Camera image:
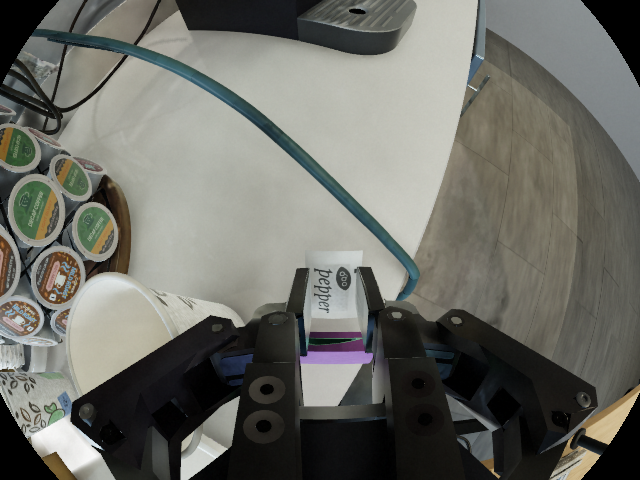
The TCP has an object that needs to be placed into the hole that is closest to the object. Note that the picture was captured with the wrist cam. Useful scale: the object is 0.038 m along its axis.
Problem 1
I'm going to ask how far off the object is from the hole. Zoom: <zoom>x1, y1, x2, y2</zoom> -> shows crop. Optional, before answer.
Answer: <zoom>260, 220, 400, 360</zoom>
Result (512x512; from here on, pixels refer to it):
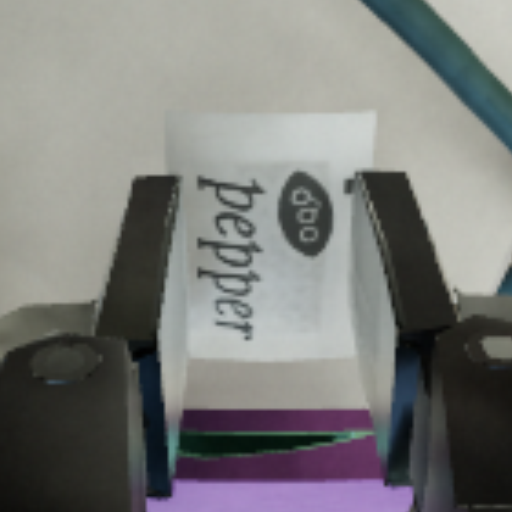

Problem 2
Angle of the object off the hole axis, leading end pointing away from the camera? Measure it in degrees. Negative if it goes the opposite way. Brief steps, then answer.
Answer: If it were straight, the object would be seen about 26° from end-on
It's seen about 53° from end-on
Its back end leans 53 - 26 = 27° farther from the camera, so its leading end points closer to the camera
Final answer: -27

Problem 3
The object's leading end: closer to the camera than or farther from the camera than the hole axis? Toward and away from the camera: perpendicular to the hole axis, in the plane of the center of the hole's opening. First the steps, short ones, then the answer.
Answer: Leading end at [264, 358], hole at [256, 445]
Gap along the axis ≈ 4.2 mm
Pushed straight in, it lands at [264, 370]
Its miss has a component of 74.8 px farther from the camera
Scale that way ≈ 6.27 px/mm
Offset = 74.8 / 6.27 = 11.9 mm
Final answer: farther

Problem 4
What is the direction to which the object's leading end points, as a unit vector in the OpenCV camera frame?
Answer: [0.00, 0.95, 0.32]

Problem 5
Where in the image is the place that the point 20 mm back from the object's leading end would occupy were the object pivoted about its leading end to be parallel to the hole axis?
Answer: [268, 288]
